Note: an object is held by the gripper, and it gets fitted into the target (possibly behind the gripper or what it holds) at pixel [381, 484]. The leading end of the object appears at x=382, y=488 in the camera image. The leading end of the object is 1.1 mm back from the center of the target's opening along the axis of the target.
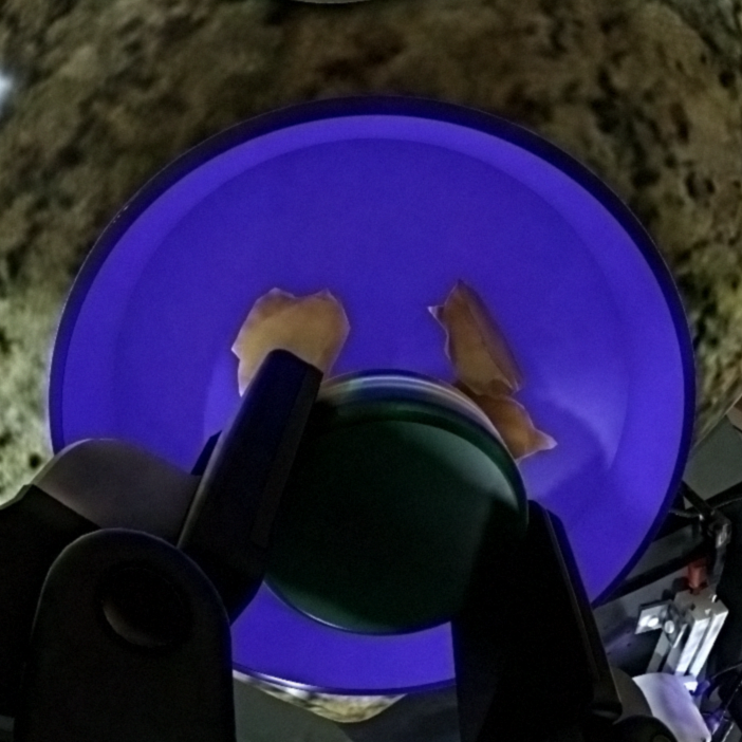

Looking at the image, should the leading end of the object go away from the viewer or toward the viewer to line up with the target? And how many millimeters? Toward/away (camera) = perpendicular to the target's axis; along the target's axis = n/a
0 mm
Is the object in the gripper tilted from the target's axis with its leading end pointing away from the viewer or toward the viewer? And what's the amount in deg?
Away, 1 deg
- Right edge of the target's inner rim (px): x=681, y=444
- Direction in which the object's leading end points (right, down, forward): [-0.13, -0.40, 0.91]
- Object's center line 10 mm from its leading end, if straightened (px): x=386, y=526
